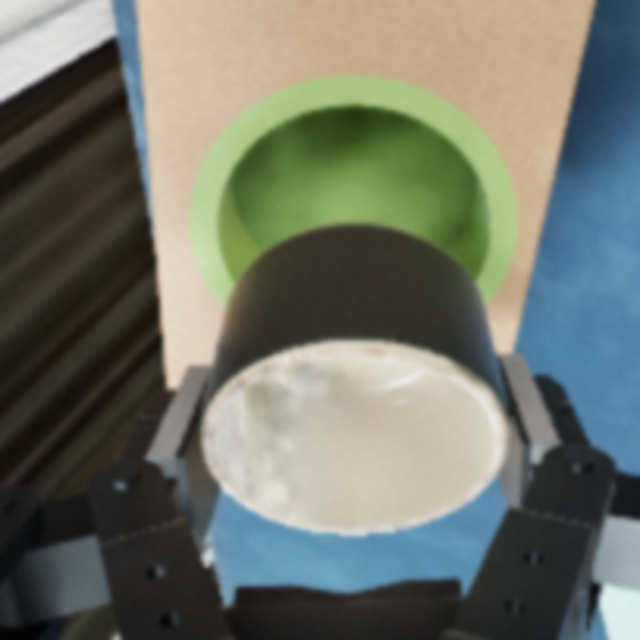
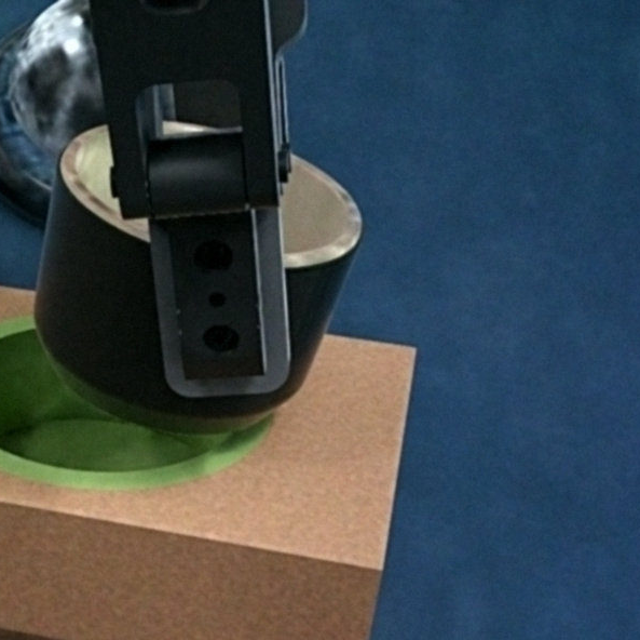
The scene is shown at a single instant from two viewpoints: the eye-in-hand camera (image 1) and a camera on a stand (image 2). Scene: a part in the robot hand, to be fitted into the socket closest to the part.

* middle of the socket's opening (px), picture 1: [355, 237]
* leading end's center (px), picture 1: [356, 302]
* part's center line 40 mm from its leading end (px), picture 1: [356, 446]
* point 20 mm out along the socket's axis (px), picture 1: [355, 286]
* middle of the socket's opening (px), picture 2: [96, 392]
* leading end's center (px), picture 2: [161, 370]
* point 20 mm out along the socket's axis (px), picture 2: [102, 306]
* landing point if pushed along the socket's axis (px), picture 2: [158, 399]
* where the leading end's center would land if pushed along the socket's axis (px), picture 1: [356, 286]
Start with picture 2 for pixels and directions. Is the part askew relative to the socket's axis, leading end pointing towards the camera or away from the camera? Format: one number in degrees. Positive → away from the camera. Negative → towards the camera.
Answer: 1
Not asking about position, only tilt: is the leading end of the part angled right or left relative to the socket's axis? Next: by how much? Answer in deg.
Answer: left, 9°
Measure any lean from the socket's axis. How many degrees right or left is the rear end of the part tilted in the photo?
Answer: 9° right.
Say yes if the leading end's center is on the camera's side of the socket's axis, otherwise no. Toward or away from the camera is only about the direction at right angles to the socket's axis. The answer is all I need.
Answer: yes
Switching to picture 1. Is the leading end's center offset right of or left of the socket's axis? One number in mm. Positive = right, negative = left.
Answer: 0.2
